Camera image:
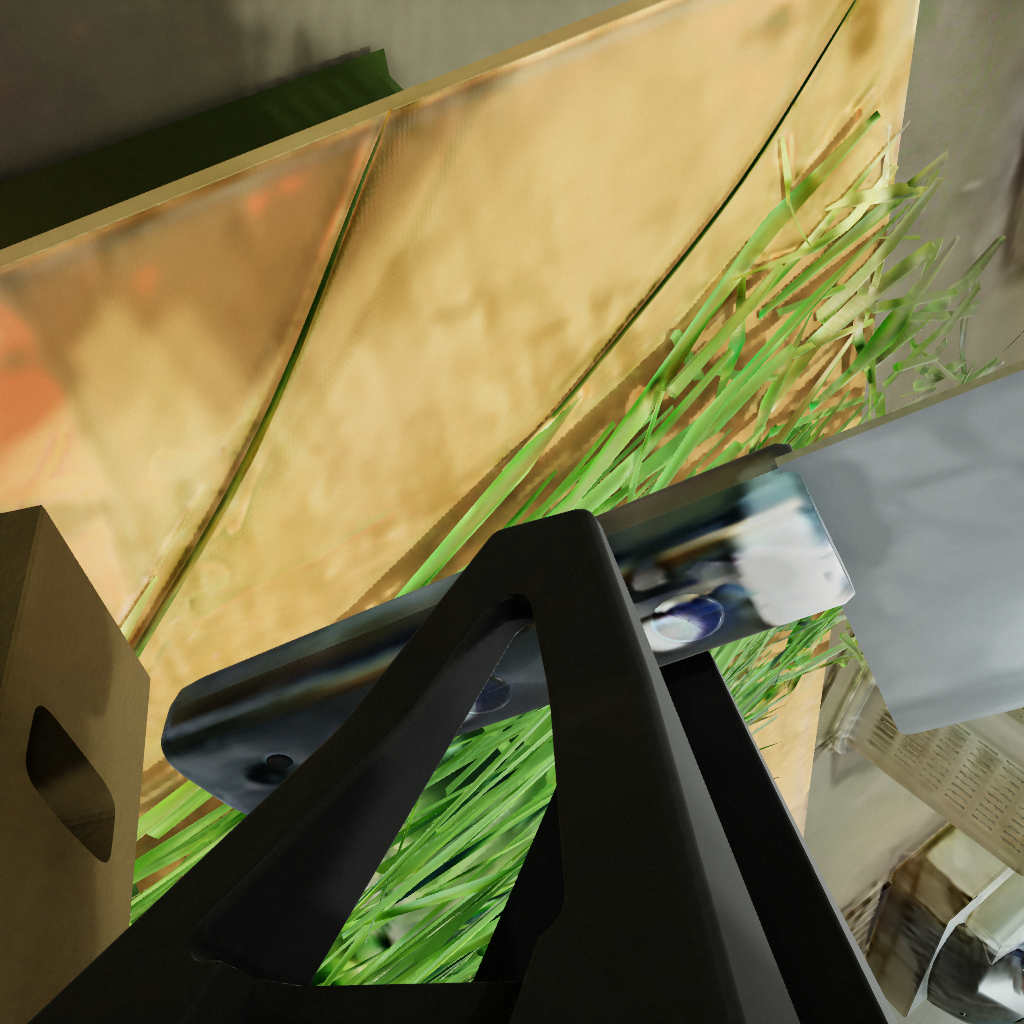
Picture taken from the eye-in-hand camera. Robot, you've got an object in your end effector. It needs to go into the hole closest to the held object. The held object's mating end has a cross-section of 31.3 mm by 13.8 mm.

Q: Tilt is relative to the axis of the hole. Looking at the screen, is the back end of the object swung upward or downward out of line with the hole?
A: upward
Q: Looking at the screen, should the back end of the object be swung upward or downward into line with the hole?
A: downward
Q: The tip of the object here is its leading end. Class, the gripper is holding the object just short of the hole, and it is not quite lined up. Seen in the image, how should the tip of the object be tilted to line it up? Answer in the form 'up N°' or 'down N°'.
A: up 3°
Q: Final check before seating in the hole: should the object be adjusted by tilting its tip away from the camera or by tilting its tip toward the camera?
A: It should be adjusted by tilting its tip 20° toward the camera.
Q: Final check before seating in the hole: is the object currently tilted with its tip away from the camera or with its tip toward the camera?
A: It is tilted with its tip 20° away from the camera.
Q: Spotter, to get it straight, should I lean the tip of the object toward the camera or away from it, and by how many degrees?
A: Toward the camera, 20°
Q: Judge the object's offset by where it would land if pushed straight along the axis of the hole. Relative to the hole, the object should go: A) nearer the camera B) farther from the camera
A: B
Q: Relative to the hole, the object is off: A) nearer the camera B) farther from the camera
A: A
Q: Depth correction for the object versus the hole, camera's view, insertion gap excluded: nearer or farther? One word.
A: farther
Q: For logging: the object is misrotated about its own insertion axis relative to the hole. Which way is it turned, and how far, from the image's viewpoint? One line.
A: clockwise 2 degrees
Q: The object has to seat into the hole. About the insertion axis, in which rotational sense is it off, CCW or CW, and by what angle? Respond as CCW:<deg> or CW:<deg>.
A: CW:2
